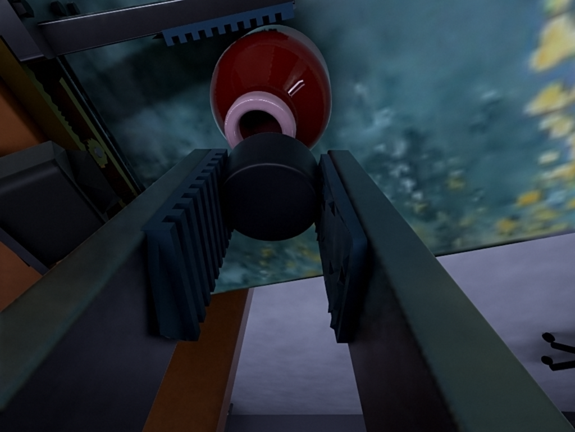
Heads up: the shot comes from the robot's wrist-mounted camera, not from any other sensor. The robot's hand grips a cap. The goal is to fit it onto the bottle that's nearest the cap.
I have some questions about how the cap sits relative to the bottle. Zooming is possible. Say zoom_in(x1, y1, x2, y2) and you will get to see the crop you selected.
zoom_in(190, 80, 400, 290)
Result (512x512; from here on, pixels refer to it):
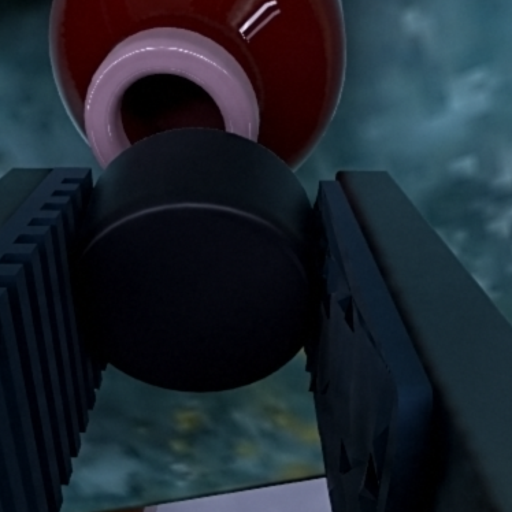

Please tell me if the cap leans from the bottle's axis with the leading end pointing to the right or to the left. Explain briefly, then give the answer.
Leading end at [201, 233]
10 mm back along its center line: [196, 287]
If it were straight, that would be at [188, 285]
The difference has a component of 7.9 px to the right
At about 9.68 px/mm, that's 7.9 / 9.68 = 0.8 mm
Its rear end leans asin(0.8 / 10) = 5° that way, so its leading end points to the left
=> left

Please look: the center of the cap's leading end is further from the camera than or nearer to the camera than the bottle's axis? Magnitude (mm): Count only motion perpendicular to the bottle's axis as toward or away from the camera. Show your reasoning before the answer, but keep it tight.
Leading end at [201, 233], bottle at [168, 134]
Gap along the axis ≈ 12.7 mm
Pushed straight on, it lands at [214, 181]
Its miss has a component of 28.2 px further from the camera
Scale that way ≈ 7.17 px/mm
Offset = 28.2 / 7.17 = 3.9 mm
=> further, 3.9 mm

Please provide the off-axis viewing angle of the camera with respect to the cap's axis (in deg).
33°

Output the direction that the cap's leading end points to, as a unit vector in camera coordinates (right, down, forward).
[0.01, -0.67, 0.75]

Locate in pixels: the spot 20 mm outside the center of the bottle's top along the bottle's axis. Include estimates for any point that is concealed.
[134, 218]

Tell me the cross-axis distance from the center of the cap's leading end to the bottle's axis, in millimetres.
8.3 mm
